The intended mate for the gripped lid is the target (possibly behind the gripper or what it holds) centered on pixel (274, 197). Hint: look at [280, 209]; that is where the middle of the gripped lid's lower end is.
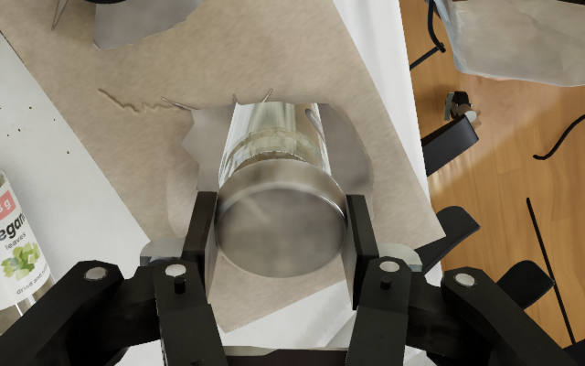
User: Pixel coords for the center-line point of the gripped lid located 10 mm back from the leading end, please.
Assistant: [280, 230]

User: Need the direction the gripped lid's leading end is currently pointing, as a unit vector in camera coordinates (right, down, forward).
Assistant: [-0.01, -0.65, 0.76]

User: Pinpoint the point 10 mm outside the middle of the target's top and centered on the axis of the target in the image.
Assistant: [274, 210]

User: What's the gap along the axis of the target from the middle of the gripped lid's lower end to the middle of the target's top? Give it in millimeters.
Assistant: 10.2 mm

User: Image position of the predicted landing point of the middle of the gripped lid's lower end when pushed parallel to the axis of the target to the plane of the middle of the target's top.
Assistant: [280, 196]

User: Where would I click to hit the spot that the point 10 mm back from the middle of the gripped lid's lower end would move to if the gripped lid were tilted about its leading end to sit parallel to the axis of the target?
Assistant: [280, 223]

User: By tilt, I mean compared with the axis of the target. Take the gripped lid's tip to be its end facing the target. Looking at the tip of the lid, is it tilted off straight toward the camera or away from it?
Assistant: Toward

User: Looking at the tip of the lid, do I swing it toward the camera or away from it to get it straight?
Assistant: Away

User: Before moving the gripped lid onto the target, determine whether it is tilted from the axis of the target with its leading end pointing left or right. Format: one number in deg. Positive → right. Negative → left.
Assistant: 0
